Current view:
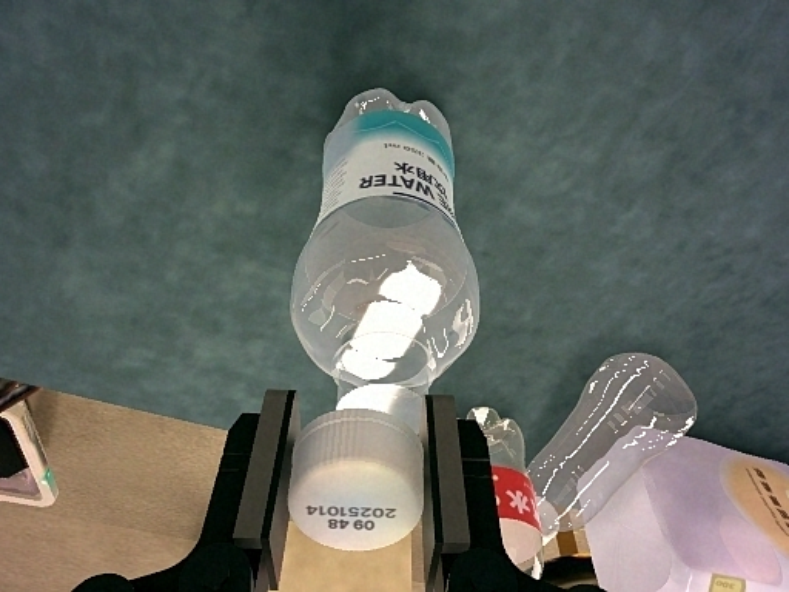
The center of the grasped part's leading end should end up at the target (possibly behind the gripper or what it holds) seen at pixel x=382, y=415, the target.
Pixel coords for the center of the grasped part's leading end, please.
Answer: (358, 457)

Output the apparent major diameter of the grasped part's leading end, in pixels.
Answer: 131 px

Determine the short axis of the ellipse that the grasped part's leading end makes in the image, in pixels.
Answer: 95 px

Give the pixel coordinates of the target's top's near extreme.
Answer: (384, 383)

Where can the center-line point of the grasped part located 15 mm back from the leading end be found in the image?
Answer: (355, 510)

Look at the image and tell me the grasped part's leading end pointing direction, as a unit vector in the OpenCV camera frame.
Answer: [-0.01, -0.51, 0.86]

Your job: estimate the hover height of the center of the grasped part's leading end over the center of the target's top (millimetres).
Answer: 19.1 mm

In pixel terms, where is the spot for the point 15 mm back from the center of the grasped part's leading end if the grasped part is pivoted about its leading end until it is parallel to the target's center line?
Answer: (355, 516)

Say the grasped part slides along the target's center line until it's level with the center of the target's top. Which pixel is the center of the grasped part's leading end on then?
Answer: (362, 394)

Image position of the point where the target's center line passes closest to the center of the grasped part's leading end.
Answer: (381, 478)

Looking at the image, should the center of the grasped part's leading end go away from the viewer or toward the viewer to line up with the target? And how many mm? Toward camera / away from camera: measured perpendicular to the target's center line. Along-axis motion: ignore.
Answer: Away, 8.1 mm

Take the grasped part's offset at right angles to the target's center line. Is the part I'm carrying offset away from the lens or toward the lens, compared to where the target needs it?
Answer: It's offset toward the lens.

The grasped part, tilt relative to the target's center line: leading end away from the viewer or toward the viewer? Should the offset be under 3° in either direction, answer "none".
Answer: Away

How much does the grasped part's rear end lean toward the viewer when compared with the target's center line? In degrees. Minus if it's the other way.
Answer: 9

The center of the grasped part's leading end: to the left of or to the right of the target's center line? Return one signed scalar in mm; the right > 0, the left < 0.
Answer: -5.5

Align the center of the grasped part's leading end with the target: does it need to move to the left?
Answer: No
